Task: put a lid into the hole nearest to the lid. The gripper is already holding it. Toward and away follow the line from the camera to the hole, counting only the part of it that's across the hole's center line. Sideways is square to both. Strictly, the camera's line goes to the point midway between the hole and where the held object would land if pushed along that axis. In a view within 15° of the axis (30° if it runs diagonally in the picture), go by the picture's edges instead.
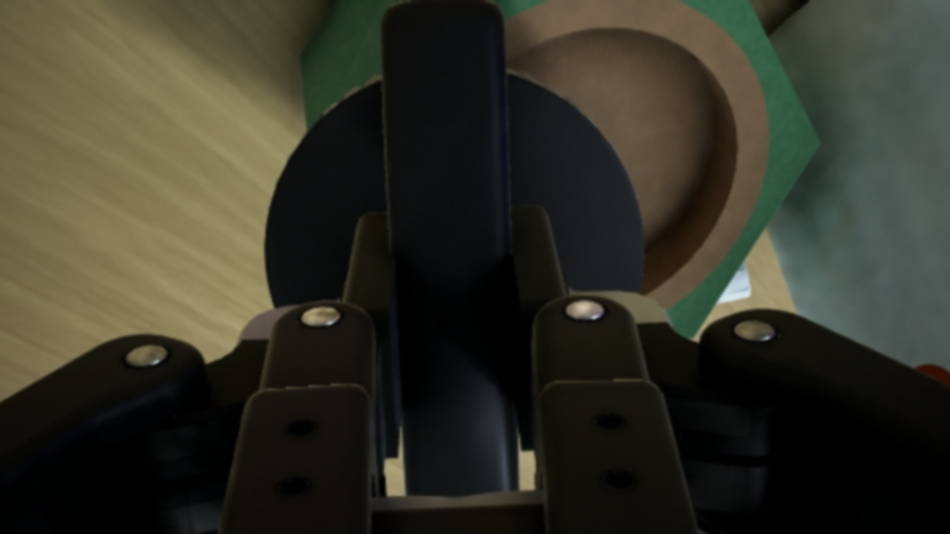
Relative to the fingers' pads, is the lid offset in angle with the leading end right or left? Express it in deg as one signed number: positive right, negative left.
0
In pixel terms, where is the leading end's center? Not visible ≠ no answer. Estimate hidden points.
(455, 232)
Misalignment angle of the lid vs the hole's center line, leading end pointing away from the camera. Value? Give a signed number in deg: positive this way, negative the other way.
21
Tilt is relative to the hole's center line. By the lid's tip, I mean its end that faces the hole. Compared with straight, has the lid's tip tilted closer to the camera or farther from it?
Farther from the camera.
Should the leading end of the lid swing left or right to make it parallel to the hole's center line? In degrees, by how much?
left, 3 deg
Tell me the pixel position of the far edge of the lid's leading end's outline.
(537, 373)
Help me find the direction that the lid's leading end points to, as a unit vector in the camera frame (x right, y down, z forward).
[-0.03, -0.28, 0.96]
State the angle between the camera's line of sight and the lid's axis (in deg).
13 deg
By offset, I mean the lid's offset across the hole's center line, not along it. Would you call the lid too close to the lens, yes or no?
Yes
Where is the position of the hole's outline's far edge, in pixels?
(645, 295)
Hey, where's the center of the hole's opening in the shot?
(586, 185)
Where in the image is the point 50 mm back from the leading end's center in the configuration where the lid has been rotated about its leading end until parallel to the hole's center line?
(527, 385)
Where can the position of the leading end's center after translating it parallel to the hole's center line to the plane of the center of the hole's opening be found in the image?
(438, 197)
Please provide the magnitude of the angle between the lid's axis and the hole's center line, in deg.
22 deg
